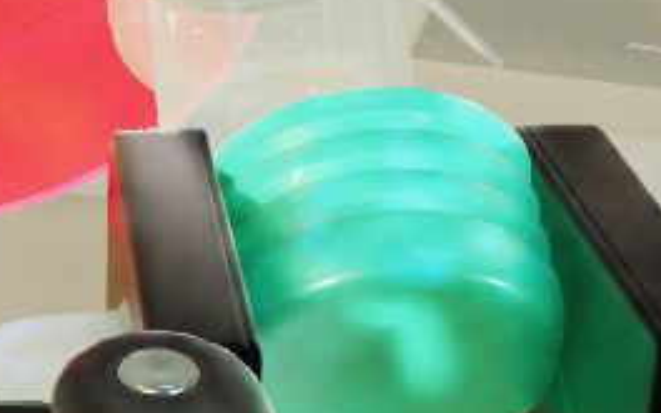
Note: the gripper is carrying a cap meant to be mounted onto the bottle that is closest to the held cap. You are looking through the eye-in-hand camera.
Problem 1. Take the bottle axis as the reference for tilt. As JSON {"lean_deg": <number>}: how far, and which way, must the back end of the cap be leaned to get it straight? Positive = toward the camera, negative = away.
{"lean_deg": 2.4}
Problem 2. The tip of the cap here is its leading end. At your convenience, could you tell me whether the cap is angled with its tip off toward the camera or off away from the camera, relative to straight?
Toward
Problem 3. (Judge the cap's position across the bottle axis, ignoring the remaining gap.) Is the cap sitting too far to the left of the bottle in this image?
No
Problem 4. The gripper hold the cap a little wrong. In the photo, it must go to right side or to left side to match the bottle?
Left side
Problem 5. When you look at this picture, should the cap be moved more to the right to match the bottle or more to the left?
left
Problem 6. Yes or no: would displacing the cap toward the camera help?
Yes
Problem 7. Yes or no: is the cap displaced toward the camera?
No
